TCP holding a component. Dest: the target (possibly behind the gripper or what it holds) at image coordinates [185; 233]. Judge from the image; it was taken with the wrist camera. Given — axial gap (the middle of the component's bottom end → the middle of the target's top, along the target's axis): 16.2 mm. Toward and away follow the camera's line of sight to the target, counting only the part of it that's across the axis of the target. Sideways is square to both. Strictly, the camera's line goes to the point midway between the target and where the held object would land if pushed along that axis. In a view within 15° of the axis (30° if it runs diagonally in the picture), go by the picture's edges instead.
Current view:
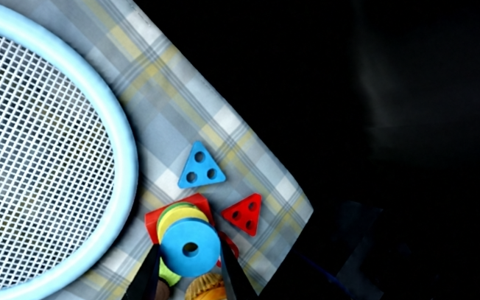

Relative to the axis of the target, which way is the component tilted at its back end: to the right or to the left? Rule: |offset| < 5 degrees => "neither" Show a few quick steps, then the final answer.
Leading end at (190, 244)
10 mm back along its center line: (190, 251)
If it were straight, that would be at (194, 251)
The difference has a component of 3.3 px to the left
At about 1.46 px/mm, that's 3.3 / 1.46 = 2.3 mm
Its back end leans asin(2.3 / 10) = 13° that way, so its leading end points to the right
=> left

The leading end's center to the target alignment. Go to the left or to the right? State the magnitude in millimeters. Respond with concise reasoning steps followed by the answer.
Leading end at (190, 244), target at (185, 233)
Gap along the axis ≈ 16.2 mm
Pushed straight on, it lands at (186, 235)
Its miss has a component of 0.1 px to the right
Scale that way ≈ 1.23 px/mm
Offset = 0.1 / 1.23 = 0.1 mm
=> 0.1 mm left

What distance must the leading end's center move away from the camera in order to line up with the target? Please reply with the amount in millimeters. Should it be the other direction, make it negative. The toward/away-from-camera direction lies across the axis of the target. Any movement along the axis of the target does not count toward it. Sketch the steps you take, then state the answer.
Leading end at (190, 244), target at (185, 233)
Gap along the axis ≈ 16.2 mm
Pushed straight on, it lands at (186, 235)
Its miss has a component of 2.1 px further from the camera
Scale that way ≈ 1.08 px/mm
Offset = 2.1 / 1.08 = 1.9 mm
=> -1.9
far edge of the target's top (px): (195, 254)
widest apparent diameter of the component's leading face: 58 px
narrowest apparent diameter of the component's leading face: 53 px
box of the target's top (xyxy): [158, 208, 210, 258]
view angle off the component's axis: 29 degrees
